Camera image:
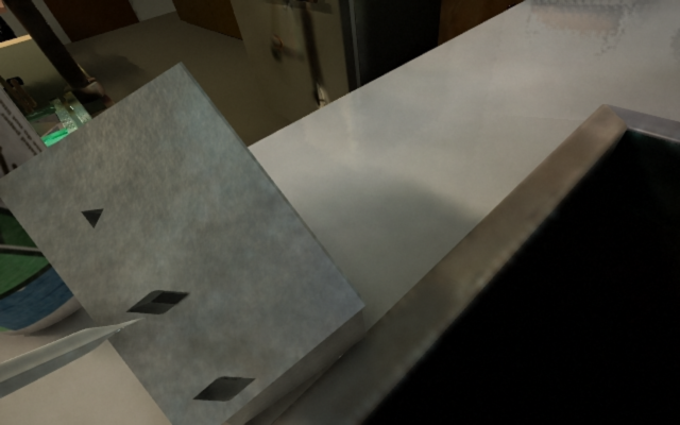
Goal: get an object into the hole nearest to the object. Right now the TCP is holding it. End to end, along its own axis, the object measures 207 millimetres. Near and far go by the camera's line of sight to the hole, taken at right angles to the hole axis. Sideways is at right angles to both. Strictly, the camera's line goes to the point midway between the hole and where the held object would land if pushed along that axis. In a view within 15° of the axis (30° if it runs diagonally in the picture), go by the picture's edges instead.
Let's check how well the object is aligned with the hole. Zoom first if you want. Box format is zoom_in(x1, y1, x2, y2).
zoom_in(0, 165, 260, 425)
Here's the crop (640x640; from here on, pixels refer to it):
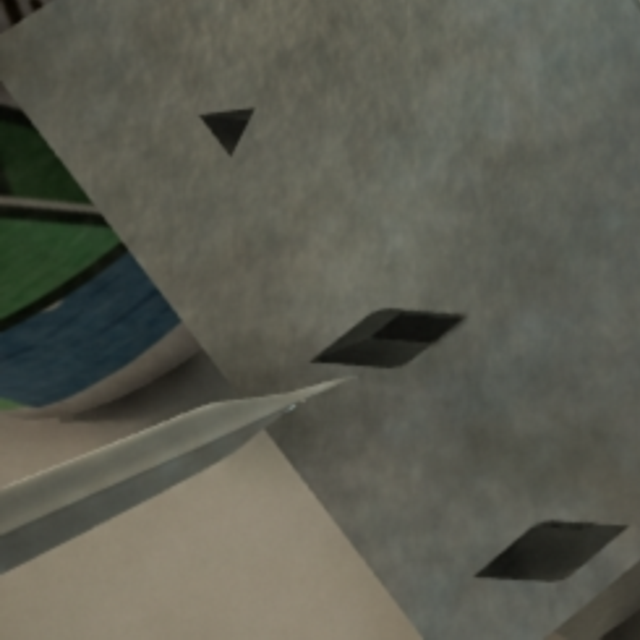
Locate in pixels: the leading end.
(282, 399)
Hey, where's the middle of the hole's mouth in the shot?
(389, 338)
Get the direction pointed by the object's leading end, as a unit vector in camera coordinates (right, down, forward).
[-0.07, 0.08, 0.99]
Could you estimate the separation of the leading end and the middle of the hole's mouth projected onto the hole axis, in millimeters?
5.8 mm
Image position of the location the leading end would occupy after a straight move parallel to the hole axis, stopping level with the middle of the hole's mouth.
(321, 382)
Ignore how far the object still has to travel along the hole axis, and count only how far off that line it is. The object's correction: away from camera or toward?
Toward the camera.
